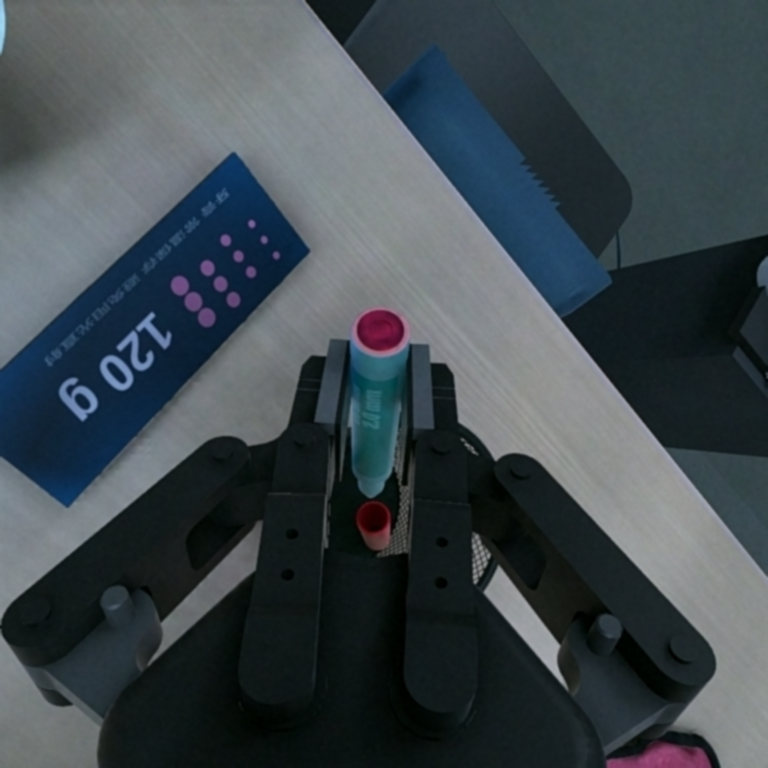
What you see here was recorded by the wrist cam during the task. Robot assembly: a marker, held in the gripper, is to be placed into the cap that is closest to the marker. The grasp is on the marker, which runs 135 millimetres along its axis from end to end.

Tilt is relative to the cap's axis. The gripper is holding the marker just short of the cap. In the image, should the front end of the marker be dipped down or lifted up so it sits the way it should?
up
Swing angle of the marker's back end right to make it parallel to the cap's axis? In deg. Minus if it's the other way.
-4
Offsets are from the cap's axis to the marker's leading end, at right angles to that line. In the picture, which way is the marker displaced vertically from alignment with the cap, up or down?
Up
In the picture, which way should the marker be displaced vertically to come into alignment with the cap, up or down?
Down
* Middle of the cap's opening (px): (373, 517)
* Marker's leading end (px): (370, 494)
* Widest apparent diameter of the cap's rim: 29 px
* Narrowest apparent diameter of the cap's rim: 28 px
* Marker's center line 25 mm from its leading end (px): (371, 475)
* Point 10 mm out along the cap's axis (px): (372, 512)
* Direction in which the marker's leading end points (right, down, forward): [-0.04, 0.48, 0.88]
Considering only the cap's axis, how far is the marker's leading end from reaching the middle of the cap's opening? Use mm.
Hard to tell when looking along the axis: roughly 8 to 41 mm. A side view would help.
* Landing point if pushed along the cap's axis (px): (373, 512)
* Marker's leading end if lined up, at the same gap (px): (369, 500)
